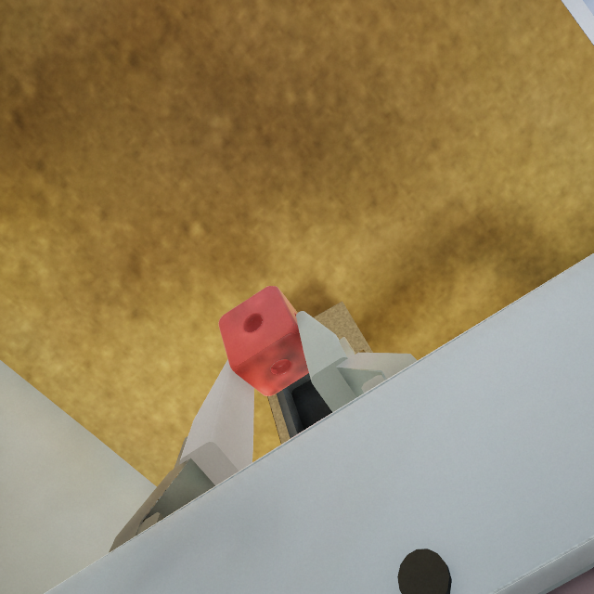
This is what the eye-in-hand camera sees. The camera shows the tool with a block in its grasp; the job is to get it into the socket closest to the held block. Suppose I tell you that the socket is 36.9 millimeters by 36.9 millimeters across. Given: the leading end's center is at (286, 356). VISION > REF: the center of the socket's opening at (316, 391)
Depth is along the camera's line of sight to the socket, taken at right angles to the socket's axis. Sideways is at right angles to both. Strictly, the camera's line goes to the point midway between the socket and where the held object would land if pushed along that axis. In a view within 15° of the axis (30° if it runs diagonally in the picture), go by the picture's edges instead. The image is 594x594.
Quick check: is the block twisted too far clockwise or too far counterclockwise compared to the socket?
counterclockwise

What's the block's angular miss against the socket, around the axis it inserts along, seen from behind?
3 degrees counterclockwise

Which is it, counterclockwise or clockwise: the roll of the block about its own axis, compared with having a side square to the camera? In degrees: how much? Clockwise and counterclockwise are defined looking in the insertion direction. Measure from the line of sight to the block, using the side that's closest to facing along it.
16° clockwise

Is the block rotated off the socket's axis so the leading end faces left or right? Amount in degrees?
1° right

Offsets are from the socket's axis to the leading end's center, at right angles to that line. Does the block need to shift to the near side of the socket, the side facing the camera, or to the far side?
near

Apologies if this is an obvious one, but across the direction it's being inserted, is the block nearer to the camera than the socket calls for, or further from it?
further

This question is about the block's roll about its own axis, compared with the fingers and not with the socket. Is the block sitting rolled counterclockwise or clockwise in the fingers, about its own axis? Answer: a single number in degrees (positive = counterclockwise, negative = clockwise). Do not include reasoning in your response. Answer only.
0
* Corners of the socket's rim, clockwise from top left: (279, 380), (333, 350), (359, 404), (298, 437)
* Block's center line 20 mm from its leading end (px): (266, 337)
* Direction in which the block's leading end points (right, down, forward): [0.42, 0.57, 0.70]
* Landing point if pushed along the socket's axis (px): (312, 385)
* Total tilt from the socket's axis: 1°
